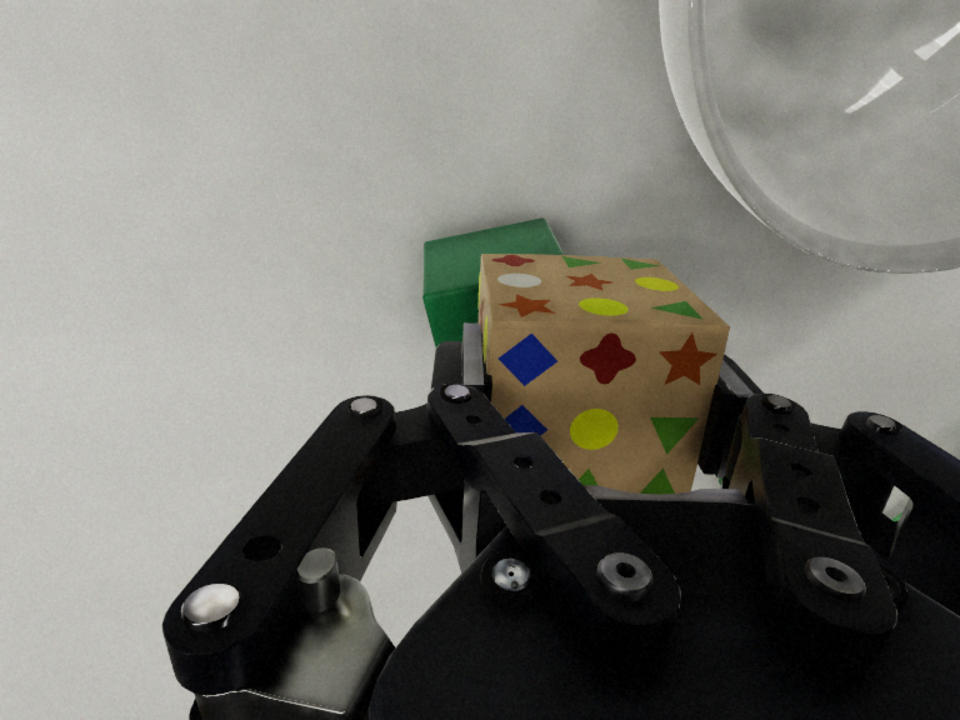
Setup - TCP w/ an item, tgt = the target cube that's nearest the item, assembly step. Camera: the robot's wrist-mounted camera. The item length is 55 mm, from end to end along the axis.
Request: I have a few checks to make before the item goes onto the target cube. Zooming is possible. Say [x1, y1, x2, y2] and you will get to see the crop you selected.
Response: [440, 170, 830, 560]
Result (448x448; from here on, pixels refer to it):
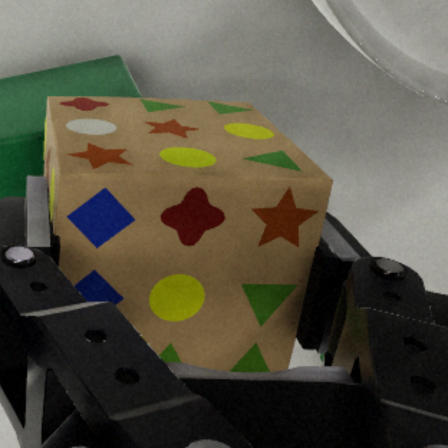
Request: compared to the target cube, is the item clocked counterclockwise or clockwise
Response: clockwise
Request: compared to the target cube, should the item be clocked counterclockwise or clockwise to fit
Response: counterclockwise
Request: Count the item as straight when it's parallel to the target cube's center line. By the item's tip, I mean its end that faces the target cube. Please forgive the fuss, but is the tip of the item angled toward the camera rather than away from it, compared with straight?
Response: No
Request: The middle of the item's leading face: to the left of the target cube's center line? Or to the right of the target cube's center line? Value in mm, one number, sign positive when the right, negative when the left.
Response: 17.6
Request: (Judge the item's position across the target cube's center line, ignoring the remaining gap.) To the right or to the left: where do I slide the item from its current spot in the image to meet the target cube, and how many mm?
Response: To the left, 17.6 mm
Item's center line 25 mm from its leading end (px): [154, 230]
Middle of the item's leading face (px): [139, 189]
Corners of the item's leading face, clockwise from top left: [47, 92], [250, 100], [219, 274], [39, 270]
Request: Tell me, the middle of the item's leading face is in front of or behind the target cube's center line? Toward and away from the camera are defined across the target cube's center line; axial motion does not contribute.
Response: In front
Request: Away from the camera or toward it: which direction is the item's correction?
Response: Away from the camera.
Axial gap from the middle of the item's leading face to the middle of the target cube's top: 9.9 mm
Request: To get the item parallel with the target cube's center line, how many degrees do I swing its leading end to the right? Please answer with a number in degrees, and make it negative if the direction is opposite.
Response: -1
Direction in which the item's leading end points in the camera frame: [-0.02, -0.44, 0.90]
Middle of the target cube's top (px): [78, 202]
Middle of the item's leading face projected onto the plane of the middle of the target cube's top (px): [132, 173]
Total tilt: 7 deg
